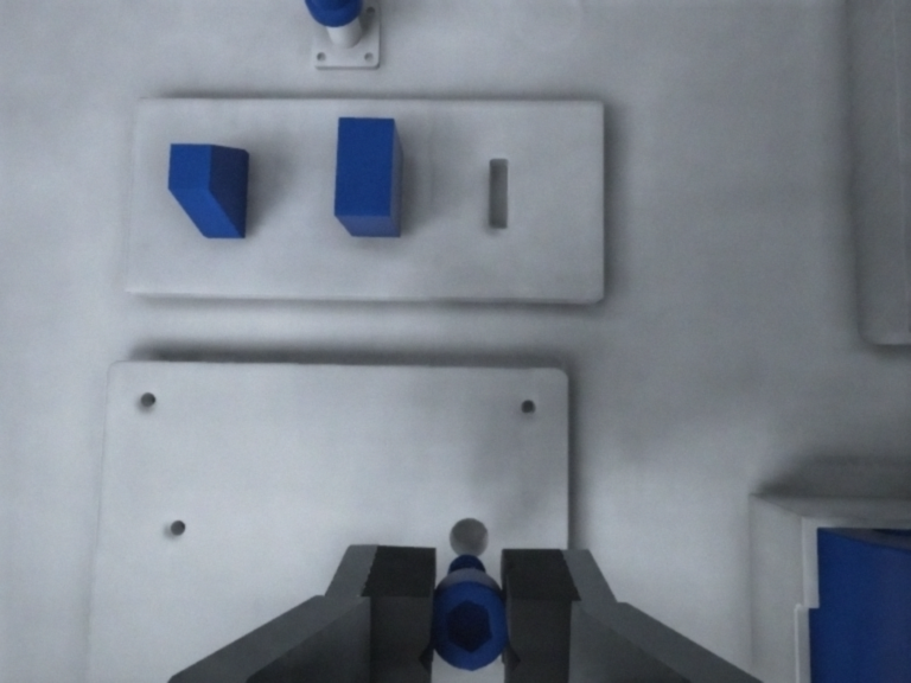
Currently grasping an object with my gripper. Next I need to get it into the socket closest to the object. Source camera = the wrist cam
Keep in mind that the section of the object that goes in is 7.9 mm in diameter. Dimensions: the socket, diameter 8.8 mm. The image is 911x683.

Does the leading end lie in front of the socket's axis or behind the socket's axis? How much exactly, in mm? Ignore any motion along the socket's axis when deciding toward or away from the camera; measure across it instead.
behind, 3.5 mm
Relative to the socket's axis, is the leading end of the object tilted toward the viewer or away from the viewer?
away
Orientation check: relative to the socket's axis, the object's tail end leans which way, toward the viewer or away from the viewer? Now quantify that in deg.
toward, 7 degrees
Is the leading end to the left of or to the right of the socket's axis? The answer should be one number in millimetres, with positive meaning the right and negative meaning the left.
-0.6
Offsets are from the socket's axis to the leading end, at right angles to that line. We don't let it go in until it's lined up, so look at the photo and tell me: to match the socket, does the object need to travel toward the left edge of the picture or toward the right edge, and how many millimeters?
Toward the right edge, 0.6 mm
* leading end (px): [466, 574]
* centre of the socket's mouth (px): [469, 538]
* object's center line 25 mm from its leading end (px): [468, 618]
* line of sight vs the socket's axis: 18 degrees
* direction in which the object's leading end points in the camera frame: [0.01, 0.19, 0.98]
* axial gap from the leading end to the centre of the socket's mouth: 11.4 mm
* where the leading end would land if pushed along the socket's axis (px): [466, 553]
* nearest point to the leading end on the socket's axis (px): [469, 556]
